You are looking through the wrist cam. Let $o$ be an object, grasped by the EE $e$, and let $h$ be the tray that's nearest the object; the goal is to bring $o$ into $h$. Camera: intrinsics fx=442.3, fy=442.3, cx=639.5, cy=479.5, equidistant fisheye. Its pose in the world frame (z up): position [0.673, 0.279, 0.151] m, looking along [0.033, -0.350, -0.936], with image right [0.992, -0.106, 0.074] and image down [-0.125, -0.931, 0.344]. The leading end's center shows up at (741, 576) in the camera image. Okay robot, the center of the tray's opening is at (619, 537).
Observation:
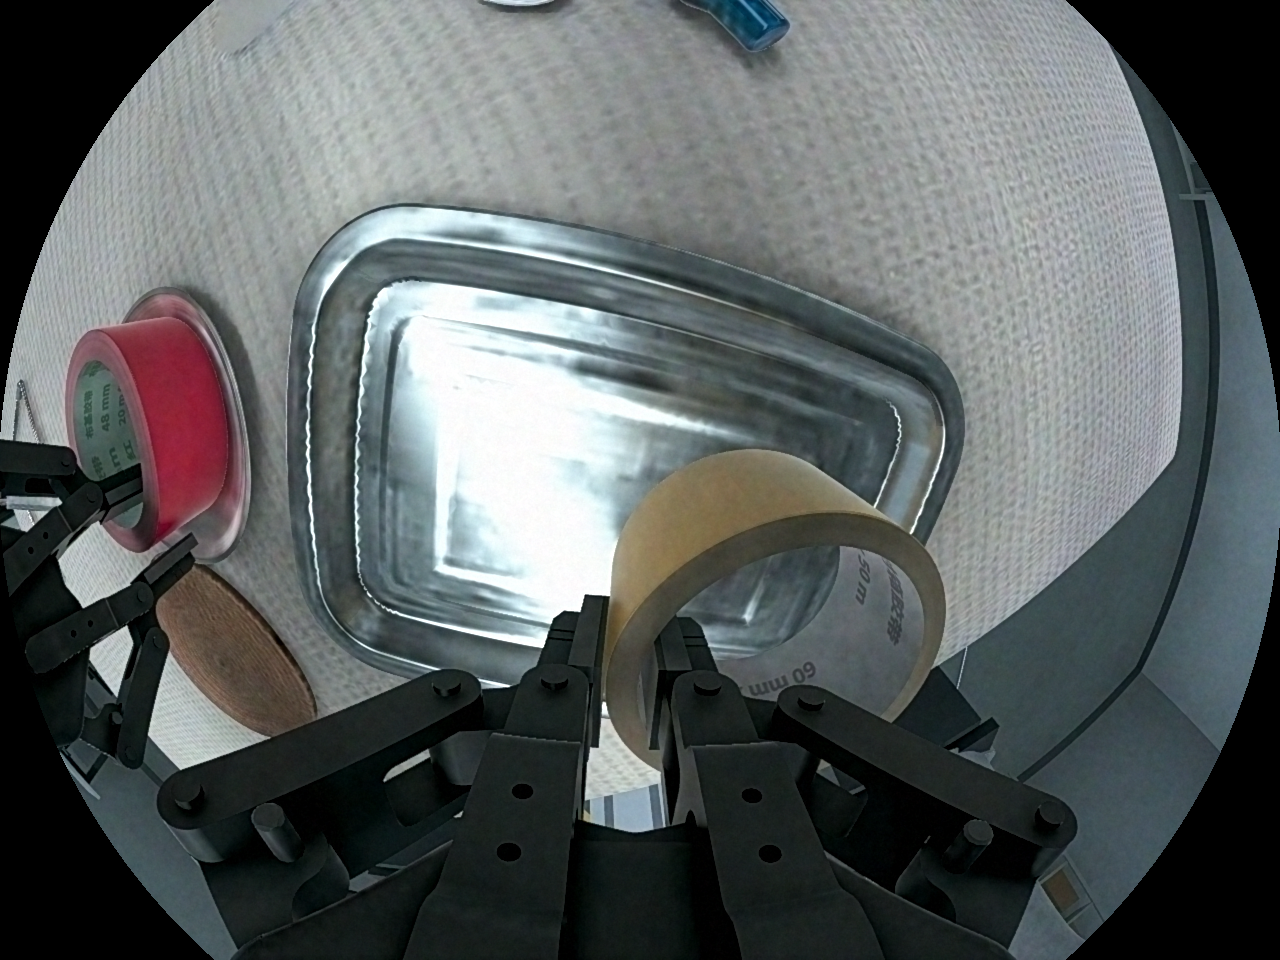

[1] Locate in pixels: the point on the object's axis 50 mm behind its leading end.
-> (784, 667)

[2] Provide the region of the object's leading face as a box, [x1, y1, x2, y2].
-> [612, 449, 856, 673]

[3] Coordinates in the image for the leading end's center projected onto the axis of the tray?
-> (620, 546)

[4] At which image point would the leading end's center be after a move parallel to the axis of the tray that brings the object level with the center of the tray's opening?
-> (736, 566)

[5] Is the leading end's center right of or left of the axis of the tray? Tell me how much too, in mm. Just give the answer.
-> right, 36.1 mm

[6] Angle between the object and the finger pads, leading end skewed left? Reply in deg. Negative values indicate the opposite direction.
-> 0

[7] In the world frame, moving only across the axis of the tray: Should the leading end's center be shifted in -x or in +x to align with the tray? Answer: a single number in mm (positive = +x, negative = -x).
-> -40.6

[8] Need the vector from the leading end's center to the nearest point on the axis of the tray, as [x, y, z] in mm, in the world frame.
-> [-40.6, 18.4, 0.0]

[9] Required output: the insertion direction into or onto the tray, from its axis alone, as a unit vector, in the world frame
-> [0.00, 0.00, -1.00]

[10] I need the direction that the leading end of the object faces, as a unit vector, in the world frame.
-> [0.04, -0.07, -1.00]

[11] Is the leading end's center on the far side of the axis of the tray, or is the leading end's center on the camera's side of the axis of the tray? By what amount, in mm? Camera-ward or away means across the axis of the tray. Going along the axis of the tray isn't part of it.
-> far side, 26.1 mm

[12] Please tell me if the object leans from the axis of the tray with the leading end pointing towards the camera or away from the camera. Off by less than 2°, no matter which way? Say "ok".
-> away

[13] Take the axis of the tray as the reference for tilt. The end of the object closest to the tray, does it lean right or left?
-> It leans right.

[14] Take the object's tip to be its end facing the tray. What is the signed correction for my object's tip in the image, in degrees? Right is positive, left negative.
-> -2°
